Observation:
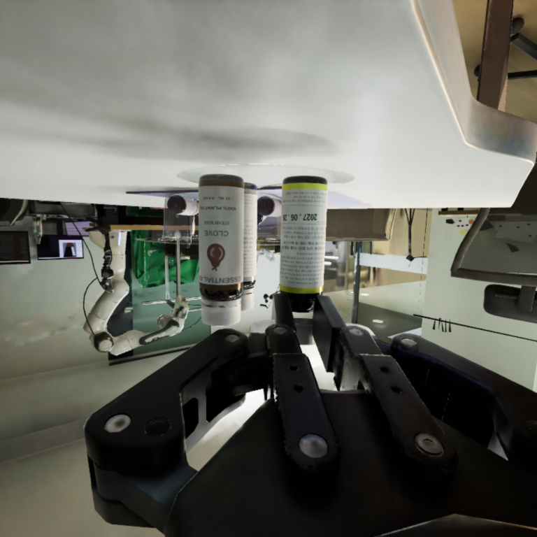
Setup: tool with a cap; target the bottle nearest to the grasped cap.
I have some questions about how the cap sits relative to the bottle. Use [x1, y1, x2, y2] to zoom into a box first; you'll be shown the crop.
[240, 290, 340, 390]
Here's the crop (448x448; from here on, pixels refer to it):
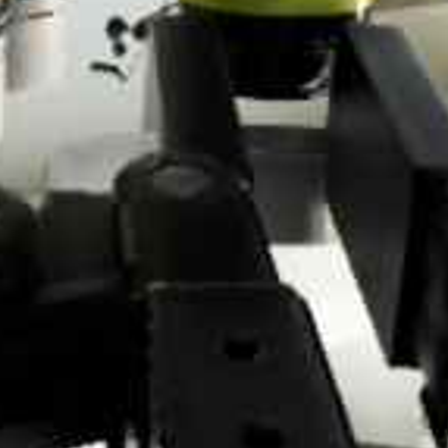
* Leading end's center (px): (255, 125)
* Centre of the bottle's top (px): (271, 83)
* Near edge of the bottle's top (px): (270, 101)
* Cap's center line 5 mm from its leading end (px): (254, 167)
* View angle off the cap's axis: 89°
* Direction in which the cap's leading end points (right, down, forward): [0.04, -0.99, 0.16]
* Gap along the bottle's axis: 0.5 cm
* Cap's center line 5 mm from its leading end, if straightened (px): (253, 165)
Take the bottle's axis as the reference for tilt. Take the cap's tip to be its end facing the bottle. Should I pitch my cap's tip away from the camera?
No.
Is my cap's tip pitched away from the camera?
Yes.
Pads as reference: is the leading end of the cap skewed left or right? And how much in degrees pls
Right, 1°
